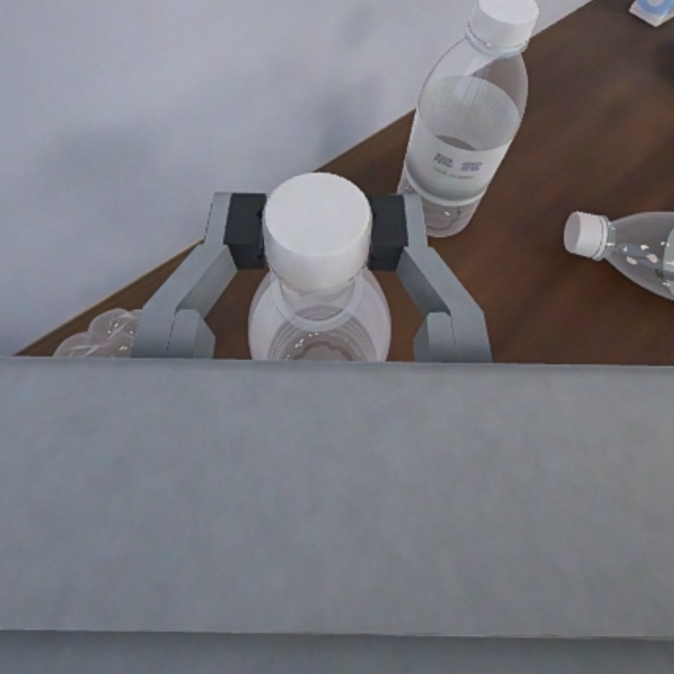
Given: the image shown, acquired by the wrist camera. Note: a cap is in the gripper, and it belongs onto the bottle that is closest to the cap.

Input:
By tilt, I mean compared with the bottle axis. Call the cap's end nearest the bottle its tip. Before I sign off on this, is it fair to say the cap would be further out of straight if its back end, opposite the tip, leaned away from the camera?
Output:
Yes
